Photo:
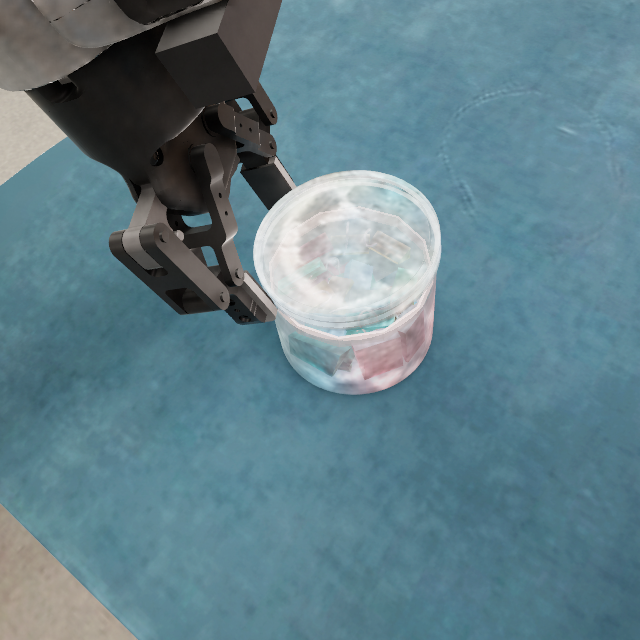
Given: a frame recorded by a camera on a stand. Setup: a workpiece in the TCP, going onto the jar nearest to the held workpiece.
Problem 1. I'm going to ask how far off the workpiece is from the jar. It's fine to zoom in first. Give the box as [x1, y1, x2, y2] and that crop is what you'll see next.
[240, 130, 540, 430]
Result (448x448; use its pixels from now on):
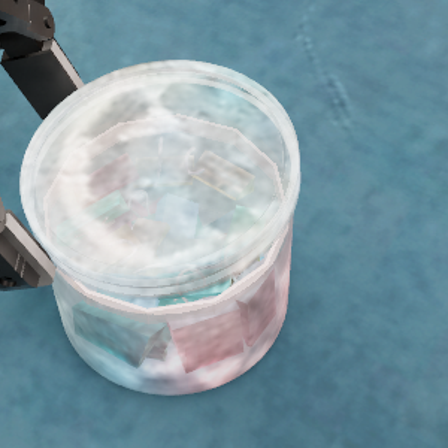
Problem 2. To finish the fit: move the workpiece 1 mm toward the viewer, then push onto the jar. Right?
No. Tilt the workpiece's top 4 degrees to the right, pivoting on its bottom. Then make that move, and guide it straight on.
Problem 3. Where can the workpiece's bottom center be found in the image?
(161,183)
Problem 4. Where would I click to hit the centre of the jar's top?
(164,206)
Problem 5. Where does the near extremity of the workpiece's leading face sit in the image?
(173,297)
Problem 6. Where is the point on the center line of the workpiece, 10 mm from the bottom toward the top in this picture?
(157,165)
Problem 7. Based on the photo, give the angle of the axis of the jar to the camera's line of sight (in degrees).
38
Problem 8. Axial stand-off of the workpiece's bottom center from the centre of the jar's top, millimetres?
13 mm
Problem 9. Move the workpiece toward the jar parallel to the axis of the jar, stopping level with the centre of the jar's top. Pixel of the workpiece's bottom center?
(163,203)
